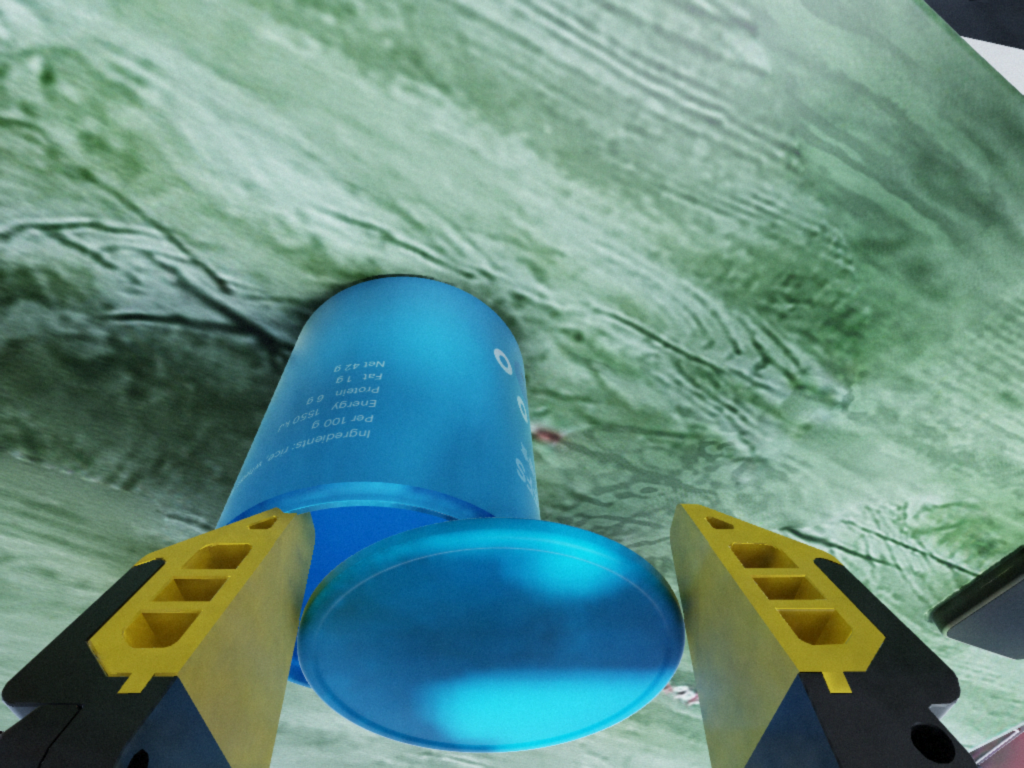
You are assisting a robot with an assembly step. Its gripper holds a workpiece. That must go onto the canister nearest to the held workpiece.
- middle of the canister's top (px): [376, 614]
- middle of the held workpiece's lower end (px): [493, 645]
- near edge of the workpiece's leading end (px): [513, 516]
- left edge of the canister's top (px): [207, 610]
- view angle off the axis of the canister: 56°
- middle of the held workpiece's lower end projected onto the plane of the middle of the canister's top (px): [492, 612]
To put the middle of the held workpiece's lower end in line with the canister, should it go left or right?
left
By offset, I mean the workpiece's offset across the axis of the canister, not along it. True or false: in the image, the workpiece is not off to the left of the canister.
True
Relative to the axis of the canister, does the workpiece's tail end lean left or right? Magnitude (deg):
left, 1°
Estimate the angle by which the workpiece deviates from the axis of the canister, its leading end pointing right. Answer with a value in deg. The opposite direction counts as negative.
1
